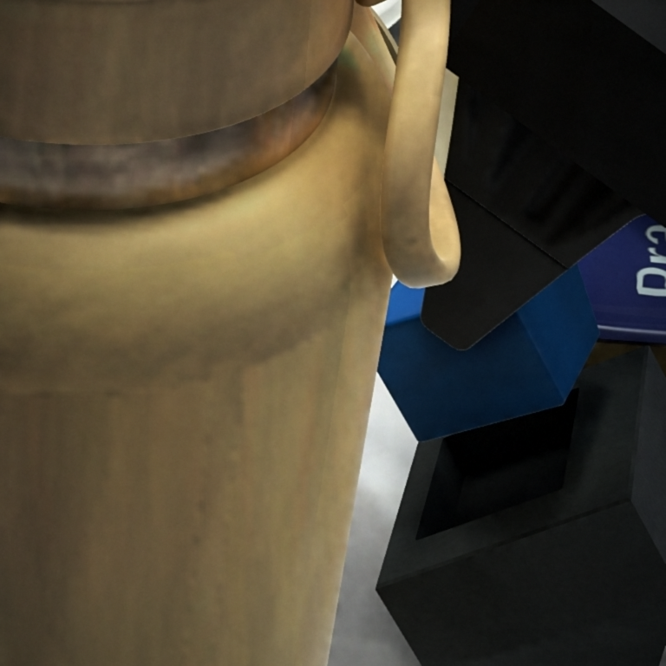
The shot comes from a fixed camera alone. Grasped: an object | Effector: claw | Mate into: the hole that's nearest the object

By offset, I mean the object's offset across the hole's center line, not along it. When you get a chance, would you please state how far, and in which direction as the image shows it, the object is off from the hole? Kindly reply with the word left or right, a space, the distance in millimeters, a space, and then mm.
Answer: right 9.8 mm
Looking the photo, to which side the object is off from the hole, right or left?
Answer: Right
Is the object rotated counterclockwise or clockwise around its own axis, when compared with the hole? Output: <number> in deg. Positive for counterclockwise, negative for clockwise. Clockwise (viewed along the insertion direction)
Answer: -5
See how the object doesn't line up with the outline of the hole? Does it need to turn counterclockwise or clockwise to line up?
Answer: counterclockwise
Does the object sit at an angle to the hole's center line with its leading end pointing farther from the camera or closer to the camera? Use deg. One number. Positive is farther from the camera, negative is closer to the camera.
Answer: -5
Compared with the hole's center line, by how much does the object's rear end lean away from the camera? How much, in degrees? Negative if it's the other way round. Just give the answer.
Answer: +5
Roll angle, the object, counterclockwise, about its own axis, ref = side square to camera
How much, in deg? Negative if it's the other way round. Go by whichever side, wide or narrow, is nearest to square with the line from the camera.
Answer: -22
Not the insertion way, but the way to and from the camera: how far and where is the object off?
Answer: 5.8 mm too close to the camera
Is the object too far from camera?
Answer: No
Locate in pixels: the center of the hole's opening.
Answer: (499, 462)
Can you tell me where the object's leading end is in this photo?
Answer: (511, 388)
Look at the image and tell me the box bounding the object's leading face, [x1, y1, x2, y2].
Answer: [417, 334, 601, 445]
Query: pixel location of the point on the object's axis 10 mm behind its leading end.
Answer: (493, 346)
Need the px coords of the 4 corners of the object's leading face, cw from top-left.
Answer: (463, 373), (601, 334), (564, 406), (417, 445)
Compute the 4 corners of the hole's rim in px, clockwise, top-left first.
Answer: (442, 438), (579, 386), (562, 488), (414, 541)
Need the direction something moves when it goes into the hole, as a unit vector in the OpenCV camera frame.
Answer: [0.48, 0.81, 0.34]
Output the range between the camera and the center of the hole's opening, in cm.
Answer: 44.9 cm
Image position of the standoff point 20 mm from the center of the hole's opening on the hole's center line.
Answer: (457, 387)
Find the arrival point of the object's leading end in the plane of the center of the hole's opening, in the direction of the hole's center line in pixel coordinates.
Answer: (545, 449)
